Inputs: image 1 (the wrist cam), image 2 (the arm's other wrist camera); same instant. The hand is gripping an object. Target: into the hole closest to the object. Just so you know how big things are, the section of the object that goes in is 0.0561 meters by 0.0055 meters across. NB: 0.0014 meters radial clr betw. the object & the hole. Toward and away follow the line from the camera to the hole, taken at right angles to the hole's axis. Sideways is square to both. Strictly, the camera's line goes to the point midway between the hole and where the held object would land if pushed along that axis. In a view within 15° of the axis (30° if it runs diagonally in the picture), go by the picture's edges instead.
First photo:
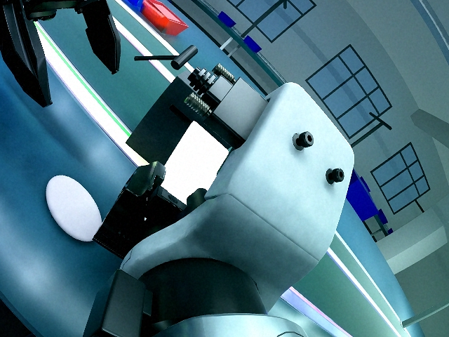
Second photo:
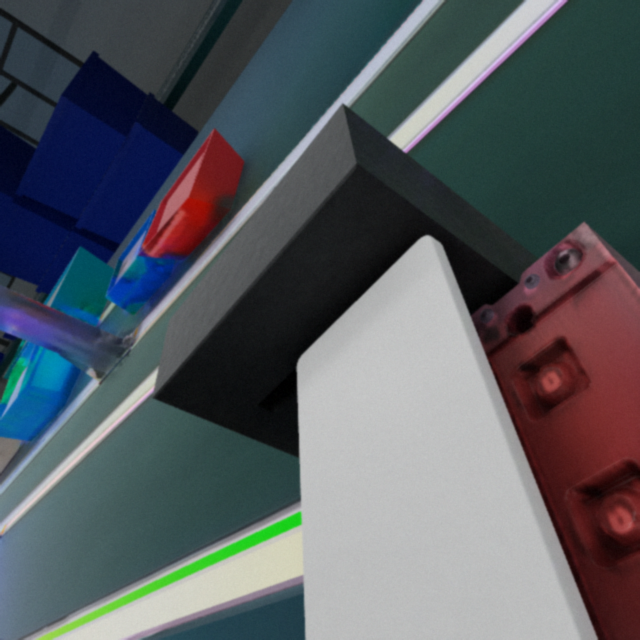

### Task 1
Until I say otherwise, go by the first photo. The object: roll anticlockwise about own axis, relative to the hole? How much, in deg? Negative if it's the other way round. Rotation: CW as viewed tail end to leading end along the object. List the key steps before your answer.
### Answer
Across its leading end, its midline runs from (193, 121) to (227, 151)
Matched to the hole, that would run from (193, 121) to (226, 151)
So it's rolled about 1° anticlockwise
Answer: +1
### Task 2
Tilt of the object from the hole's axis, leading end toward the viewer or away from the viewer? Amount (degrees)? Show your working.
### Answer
Leading end at (210, 137)
50 mm back along its center line: (201, 158)
If it were straight, that would be at (201, 158)
The difference has a component of 0.2 px toward the viewer
At about 0.83 px/mm, that's 0.2 / 0.83 = 0.2 mm
Its tail end leans asin(0.2 / 50) = 0° that way
Answer: 0°
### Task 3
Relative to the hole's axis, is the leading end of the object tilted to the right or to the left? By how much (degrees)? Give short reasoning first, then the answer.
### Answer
Leading end at (210, 137)
50 mm back along its center line: (201, 158)
If it were straight, that would be at (201, 158)
The difference has a component of 0.2 px to the right
At about 1.0 px/mm, that's 0.2 / 1.0 = 0.2 mm
Its tail end leans asin(0.2 / 50) = 0° that way
Answer: 0°
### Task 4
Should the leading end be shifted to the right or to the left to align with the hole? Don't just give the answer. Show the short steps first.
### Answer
Leading end at (210, 137), hole at (188, 122)
Gap along the axis ≈ 7.9 mm
Pushed straight in, it lands at (211, 134)
Its miss has a component of 26.5 px to the right
Scale that way ≈ 0.82 px/mm
Offset = 26.5 / 0.82 = 32.3 mm
Answer: left
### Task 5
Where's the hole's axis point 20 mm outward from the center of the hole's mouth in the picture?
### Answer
(183, 128)
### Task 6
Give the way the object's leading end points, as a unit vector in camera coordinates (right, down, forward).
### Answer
[0.13, -0.55, 0.83]
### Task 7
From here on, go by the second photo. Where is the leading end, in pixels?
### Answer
(362, 304)
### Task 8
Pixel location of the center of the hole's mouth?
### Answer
(318, 361)
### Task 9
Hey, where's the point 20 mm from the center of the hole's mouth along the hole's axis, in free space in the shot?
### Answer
(322, 410)
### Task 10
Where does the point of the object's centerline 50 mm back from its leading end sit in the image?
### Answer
(389, 456)
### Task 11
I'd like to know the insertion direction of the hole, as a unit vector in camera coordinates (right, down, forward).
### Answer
[-0.06, -0.66, 0.75]
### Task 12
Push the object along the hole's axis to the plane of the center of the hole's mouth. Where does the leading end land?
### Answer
(359, 286)
